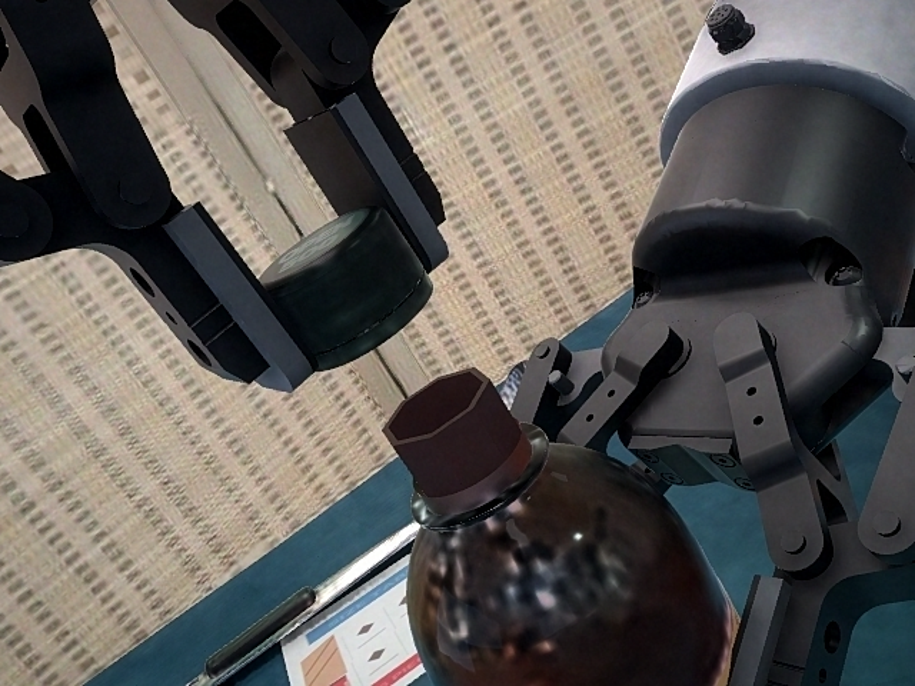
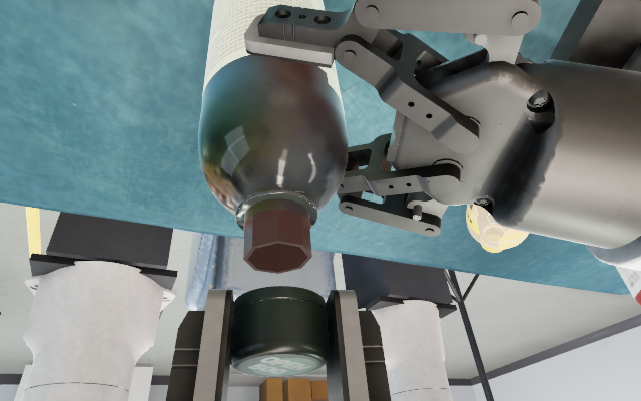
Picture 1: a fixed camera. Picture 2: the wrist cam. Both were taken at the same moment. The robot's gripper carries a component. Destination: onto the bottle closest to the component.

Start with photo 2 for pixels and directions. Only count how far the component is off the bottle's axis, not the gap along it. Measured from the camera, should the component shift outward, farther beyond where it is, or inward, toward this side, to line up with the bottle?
Outward
